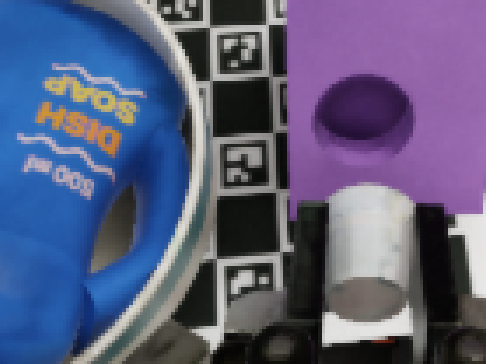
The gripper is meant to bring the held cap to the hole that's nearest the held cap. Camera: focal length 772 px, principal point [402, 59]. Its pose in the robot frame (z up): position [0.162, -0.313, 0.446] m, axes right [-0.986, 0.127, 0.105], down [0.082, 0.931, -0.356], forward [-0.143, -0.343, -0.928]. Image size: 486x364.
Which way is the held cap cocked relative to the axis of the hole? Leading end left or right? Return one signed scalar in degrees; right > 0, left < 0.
6

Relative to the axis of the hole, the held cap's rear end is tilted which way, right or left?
left

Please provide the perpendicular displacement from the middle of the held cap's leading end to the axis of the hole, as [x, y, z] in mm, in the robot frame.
[-0.9, -10.8, 10.5]

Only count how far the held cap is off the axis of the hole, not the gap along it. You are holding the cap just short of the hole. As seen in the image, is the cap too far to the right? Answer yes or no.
No

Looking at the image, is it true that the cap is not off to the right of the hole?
Yes

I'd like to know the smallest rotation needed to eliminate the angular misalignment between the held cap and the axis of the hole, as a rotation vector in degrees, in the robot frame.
[15, -4, 3]

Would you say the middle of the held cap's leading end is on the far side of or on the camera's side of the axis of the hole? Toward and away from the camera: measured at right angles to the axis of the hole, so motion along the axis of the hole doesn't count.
far side

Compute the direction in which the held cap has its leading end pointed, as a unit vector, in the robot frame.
[-0.14, -0.85, -0.50]

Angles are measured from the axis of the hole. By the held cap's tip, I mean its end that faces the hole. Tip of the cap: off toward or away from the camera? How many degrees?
Toward, 15°

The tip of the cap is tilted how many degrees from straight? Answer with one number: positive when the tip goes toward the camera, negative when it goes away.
+15°
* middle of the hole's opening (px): [363, 121]
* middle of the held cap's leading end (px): [368, 216]
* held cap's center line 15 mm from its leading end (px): [367, 267]
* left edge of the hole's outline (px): [311, 128]
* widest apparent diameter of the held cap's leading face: 100 px
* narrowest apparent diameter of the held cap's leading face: 66 px
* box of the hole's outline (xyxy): [312, 74, 414, 166]
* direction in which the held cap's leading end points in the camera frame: [-0.02, -0.63, 0.78]
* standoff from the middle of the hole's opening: 21.4 mm
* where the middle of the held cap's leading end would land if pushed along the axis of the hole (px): [362, 170]
